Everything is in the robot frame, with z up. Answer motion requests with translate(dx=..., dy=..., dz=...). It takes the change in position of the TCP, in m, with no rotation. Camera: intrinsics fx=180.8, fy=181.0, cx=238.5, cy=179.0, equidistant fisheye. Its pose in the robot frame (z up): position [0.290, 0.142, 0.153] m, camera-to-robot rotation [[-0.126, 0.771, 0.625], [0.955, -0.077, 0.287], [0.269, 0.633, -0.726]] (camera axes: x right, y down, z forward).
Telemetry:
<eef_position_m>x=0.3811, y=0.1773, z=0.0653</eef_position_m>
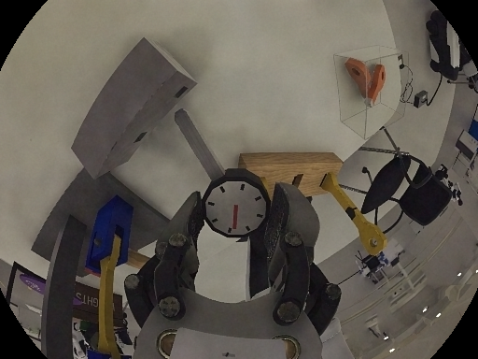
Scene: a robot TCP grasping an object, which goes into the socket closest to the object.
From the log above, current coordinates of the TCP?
x=0.3811, y=0.1773, z=0.0653
